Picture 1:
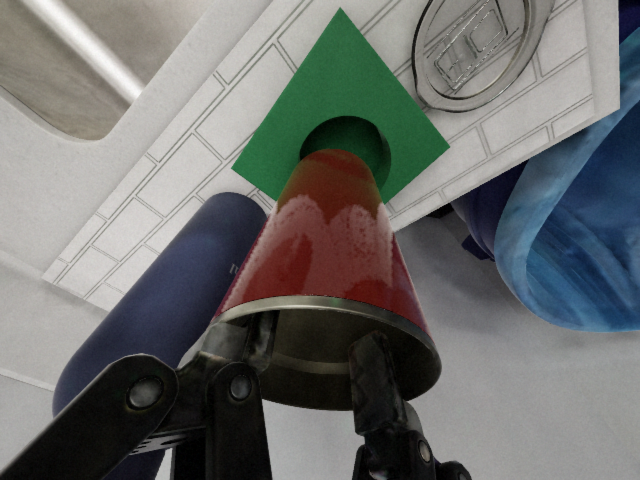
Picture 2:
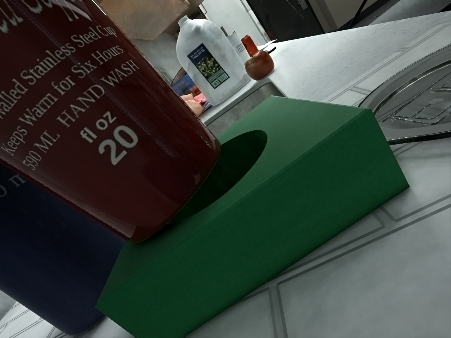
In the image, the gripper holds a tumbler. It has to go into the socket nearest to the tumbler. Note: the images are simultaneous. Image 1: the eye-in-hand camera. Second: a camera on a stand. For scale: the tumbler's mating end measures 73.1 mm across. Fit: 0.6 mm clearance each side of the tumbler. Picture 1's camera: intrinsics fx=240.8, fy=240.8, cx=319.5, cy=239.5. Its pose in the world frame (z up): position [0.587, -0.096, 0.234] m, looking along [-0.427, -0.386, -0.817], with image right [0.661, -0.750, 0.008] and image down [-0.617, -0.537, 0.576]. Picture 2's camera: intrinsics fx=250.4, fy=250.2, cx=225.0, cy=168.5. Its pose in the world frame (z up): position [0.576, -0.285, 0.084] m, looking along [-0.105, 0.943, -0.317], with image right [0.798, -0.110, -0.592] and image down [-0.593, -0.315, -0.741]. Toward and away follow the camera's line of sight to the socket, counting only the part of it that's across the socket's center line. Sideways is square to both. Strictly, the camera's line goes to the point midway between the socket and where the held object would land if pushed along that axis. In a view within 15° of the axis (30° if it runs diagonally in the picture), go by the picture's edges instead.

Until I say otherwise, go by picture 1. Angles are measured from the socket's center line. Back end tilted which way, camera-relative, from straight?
Away from the camera.
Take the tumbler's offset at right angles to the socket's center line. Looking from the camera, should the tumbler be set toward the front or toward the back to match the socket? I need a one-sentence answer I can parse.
It should be set toward the front.
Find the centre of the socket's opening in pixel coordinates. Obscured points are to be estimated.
(344, 167)
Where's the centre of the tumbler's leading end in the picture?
(331, 190)
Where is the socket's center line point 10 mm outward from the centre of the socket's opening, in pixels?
(345, 171)
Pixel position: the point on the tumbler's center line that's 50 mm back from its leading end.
(328, 226)
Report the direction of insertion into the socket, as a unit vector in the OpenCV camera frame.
[-0.01, -0.58, 0.82]
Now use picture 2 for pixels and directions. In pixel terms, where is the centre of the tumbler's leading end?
(176, 189)
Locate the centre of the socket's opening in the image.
(209, 172)
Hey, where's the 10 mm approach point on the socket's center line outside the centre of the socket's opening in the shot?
(198, 158)
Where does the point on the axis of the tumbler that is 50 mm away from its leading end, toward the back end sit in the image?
(99, 122)
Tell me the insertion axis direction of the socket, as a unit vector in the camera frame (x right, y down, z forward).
[0.59, 0.74, 0.32]
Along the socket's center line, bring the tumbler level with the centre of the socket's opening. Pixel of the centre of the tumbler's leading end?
(182, 195)
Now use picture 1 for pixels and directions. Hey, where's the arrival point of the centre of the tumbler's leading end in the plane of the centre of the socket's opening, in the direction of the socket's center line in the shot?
(331, 187)
